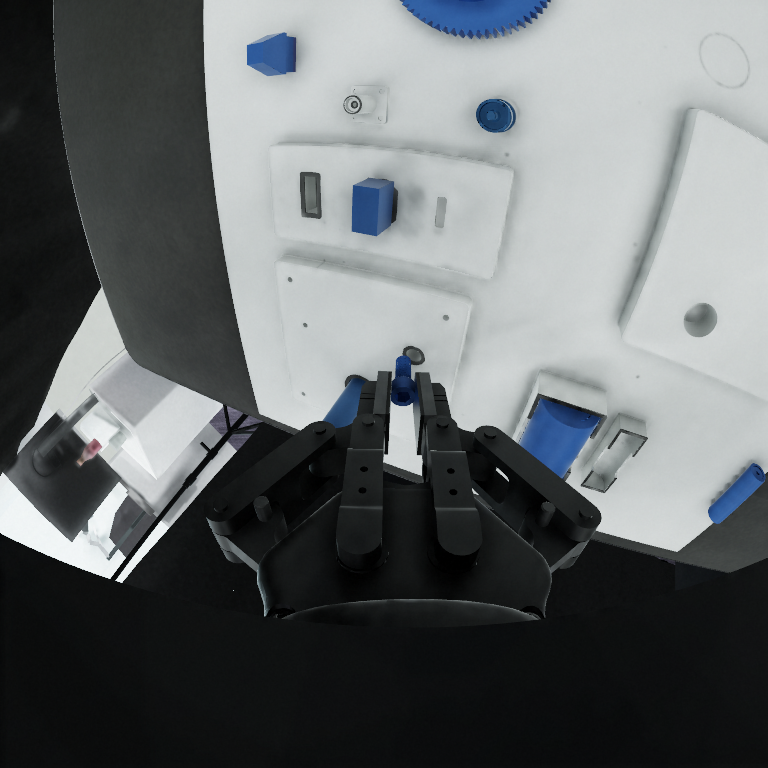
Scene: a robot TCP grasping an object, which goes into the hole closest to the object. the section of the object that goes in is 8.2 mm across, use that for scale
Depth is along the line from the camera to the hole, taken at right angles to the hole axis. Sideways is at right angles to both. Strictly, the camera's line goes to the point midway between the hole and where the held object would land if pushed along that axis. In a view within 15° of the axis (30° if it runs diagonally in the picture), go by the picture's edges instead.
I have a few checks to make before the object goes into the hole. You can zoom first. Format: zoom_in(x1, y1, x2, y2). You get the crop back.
zoom_in(360, 320, 460, 420)
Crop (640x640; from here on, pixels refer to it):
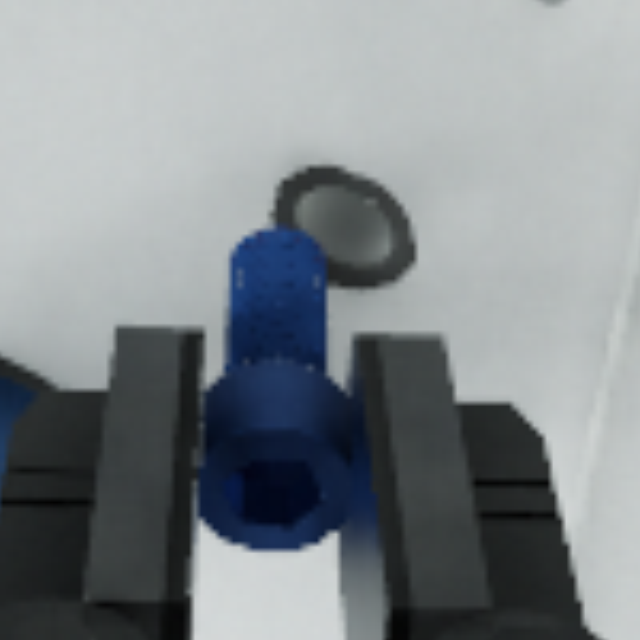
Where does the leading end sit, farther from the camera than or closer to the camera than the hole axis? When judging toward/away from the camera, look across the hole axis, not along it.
farther
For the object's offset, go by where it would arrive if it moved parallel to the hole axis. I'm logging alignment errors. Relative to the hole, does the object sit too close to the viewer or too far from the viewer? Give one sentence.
It sits too far from the viewer.
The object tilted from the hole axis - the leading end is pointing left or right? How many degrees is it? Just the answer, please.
left, 18°
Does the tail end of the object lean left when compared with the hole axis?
no
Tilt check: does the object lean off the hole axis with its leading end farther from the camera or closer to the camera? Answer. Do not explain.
farther
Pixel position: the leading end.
[277, 261]
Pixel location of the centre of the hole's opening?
[342, 229]
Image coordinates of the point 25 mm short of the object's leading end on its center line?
[272, 461]
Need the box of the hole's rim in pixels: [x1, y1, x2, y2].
[293, 186, 392, 272]
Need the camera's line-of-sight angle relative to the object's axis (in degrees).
37°
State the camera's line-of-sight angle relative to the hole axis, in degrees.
41°
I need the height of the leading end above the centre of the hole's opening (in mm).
5.6 mm
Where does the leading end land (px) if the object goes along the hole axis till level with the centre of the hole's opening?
[300, 223]
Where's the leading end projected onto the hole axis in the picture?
[320, 267]
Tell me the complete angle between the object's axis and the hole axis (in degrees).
20°
